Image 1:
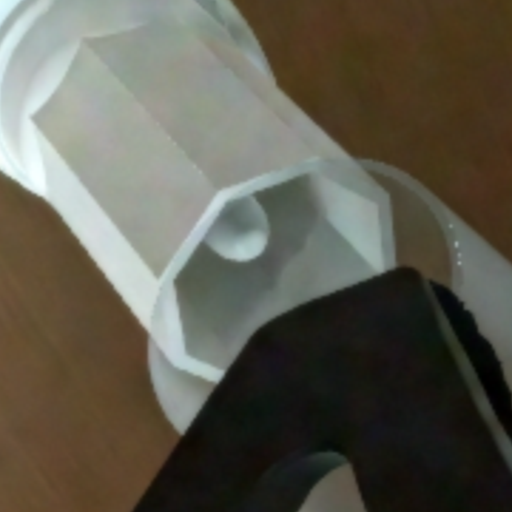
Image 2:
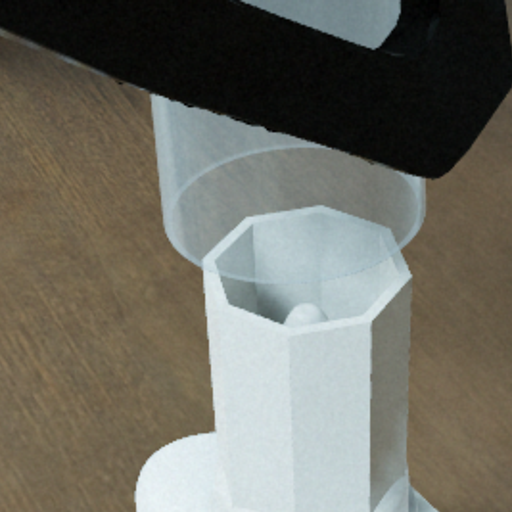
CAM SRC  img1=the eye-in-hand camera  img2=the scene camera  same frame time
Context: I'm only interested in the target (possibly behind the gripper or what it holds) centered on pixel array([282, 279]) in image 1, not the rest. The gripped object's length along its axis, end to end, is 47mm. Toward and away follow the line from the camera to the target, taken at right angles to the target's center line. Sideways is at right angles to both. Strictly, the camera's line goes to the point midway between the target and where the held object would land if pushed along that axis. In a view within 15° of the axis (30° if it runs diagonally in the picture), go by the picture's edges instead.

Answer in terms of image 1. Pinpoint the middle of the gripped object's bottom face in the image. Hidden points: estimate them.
(310, 316)
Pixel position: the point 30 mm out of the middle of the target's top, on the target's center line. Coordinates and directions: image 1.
(440, 457)
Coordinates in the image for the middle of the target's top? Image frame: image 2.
(305, 267)
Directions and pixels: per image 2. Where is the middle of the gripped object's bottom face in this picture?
(294, 210)
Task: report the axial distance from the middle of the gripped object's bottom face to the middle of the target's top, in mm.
8.0 mm
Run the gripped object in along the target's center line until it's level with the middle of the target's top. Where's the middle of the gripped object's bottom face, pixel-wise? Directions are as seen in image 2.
(295, 263)
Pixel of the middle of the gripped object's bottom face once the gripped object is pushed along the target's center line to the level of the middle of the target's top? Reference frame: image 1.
(271, 272)
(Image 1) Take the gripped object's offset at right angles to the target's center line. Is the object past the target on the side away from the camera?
No
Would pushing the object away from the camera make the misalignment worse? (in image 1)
No
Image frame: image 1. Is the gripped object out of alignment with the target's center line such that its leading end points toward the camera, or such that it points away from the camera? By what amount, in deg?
away, 4 degrees
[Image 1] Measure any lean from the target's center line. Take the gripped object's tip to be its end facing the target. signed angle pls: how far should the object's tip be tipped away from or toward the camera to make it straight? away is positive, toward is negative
-4°
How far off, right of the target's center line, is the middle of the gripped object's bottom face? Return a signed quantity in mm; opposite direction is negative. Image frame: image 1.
-0.3
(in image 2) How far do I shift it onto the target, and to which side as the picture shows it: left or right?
1.2 mm to the right
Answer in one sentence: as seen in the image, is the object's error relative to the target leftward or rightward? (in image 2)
Its error is leftward.
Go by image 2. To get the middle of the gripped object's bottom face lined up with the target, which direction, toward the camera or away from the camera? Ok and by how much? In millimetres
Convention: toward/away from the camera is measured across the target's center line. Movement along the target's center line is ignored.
toward, 1.0 mm
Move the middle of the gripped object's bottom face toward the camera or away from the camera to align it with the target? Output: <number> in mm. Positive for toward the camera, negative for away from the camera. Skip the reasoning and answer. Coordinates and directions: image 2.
1.0
